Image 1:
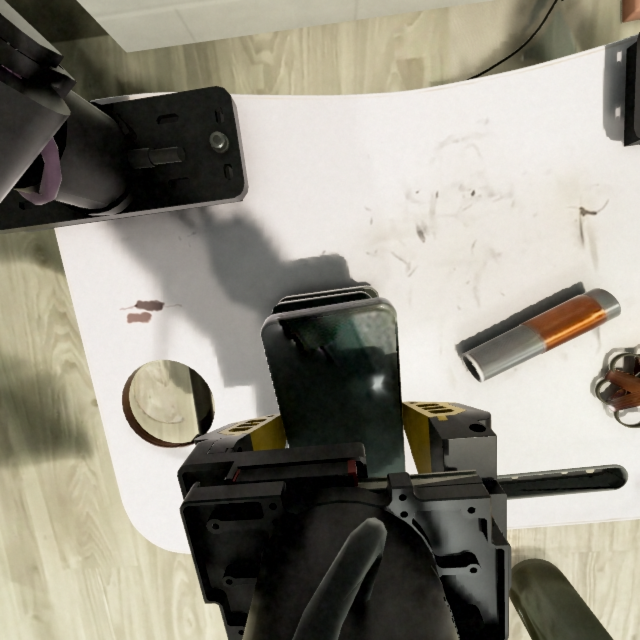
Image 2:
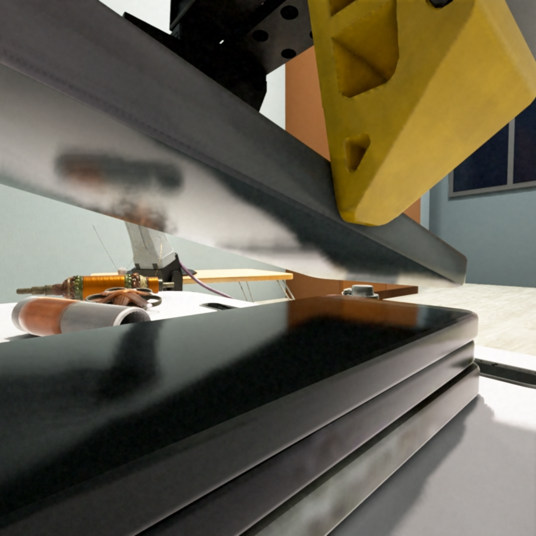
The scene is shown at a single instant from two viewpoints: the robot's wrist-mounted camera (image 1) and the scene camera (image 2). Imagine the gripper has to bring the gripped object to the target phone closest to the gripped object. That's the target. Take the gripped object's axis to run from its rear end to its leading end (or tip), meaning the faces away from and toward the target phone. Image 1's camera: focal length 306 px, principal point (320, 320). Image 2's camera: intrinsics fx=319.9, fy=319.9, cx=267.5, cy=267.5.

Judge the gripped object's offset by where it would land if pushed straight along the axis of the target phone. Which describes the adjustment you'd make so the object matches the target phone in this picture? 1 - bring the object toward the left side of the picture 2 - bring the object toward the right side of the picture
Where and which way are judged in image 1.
1

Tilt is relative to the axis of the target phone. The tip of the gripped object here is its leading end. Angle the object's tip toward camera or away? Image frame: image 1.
away

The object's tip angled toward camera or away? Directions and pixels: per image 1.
toward

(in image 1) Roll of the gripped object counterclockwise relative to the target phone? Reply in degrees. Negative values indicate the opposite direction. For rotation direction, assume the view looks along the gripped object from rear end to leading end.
-1

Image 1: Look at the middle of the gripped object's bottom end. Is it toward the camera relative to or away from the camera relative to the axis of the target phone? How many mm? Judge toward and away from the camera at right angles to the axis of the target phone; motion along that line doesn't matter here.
toward, 5 mm

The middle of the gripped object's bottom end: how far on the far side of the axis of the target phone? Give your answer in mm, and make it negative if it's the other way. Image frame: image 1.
-5

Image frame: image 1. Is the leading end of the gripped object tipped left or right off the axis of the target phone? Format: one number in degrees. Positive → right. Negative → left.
-1
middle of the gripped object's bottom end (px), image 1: (342, 413)
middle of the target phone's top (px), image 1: (336, 402)
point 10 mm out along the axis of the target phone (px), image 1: (336, 409)
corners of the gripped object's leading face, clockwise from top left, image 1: (260, 312), (392, 294), (403, 489), (305, 498)
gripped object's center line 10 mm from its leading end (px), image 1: (342, 423)
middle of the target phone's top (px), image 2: (272, 326)
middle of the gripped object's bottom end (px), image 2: (251, 239)
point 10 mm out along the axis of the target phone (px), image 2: (272, 294)
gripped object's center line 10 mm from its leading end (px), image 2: (257, 207)
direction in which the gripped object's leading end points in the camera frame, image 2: [-0.18, 0.98, -0.11]
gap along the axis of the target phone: 27 mm
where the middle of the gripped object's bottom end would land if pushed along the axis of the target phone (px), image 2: (252, 326)
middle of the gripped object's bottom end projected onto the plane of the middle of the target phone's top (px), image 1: (341, 396)

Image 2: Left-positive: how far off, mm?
6 mm
